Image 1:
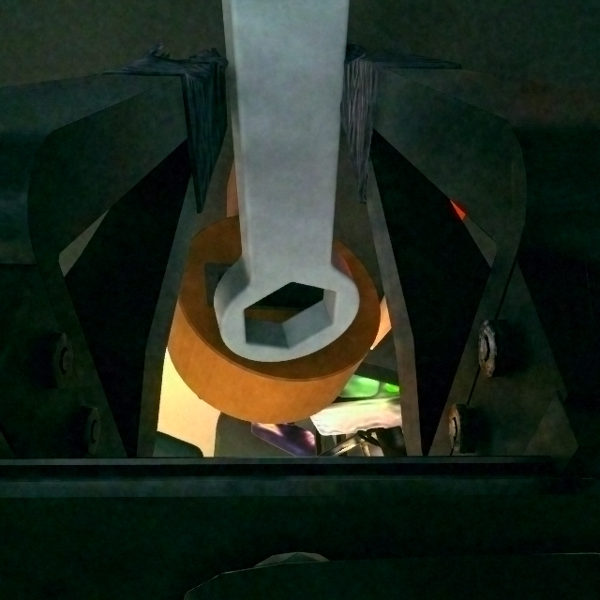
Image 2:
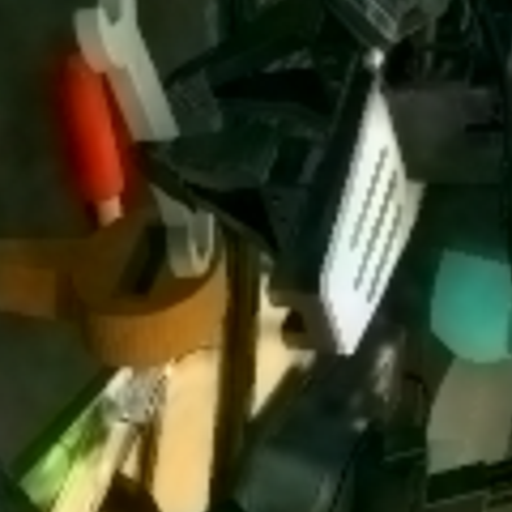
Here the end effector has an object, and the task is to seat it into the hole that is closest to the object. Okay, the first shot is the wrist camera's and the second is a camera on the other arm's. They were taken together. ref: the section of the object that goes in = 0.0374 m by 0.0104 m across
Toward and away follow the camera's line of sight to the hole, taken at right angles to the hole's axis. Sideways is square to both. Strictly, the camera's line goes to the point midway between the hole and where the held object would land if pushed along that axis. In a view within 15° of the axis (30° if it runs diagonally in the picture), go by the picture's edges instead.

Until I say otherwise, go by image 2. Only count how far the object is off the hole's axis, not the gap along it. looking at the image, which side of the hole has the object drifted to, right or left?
right

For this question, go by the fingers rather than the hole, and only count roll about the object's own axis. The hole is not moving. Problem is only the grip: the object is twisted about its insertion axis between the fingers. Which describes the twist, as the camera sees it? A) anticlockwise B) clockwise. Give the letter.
A

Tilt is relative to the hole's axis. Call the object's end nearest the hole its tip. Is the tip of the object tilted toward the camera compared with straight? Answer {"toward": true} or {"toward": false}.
{"toward": false}

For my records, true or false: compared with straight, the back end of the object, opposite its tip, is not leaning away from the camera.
True

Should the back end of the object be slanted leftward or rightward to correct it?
It should be slanted rightward.

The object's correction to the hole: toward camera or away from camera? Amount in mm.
Away from camera, 14 mm.

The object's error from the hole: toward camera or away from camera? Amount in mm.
Toward camera, 14 mm.

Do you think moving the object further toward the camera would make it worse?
Yes

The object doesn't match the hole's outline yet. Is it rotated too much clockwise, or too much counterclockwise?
It's rotated too much counterclockwise.
